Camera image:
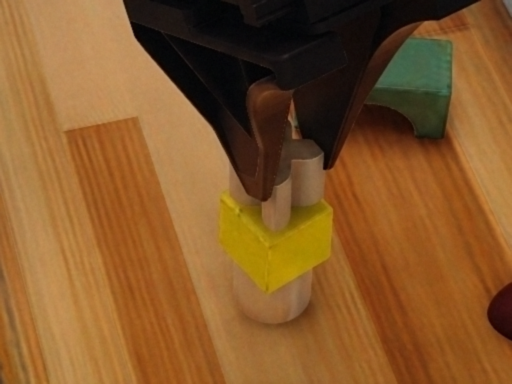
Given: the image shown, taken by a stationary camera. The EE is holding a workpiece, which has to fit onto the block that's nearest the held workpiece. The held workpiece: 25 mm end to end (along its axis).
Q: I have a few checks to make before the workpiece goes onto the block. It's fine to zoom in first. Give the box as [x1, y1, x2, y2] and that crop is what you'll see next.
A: [180, 120, 370, 310]
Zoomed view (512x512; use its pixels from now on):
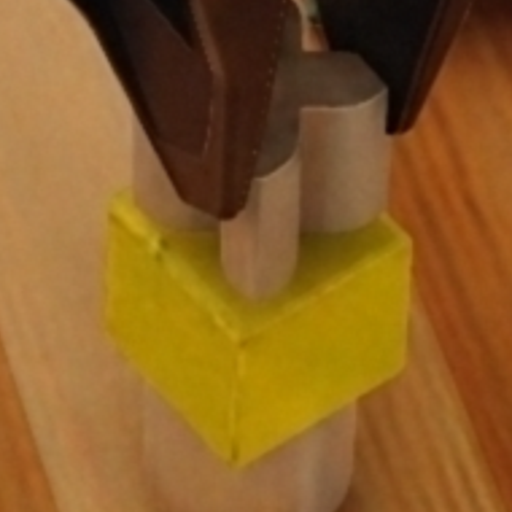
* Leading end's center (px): (260, 204)
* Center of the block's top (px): (260, 215)
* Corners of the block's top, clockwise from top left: (105, 195), (277, 97), (415, 236), (242, 339)
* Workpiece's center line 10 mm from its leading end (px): (261, 154)
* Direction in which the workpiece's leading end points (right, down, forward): [-0.01, 0.64, 0.77]
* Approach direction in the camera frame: [-0.01, 0.63, 0.77]
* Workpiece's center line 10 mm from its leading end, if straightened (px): (261, 154)
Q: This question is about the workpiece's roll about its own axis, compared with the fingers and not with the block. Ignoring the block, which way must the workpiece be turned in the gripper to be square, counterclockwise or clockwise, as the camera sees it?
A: It must be turned clockwise in the gripper.
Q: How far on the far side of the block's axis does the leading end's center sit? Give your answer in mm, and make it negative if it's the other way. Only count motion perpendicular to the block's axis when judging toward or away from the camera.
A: -0.6
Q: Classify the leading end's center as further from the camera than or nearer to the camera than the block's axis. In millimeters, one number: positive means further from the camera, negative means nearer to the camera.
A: -0.6
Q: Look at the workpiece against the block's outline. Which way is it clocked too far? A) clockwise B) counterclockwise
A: B
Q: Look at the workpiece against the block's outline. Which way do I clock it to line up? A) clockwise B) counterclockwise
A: A
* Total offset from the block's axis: 0.6 mm
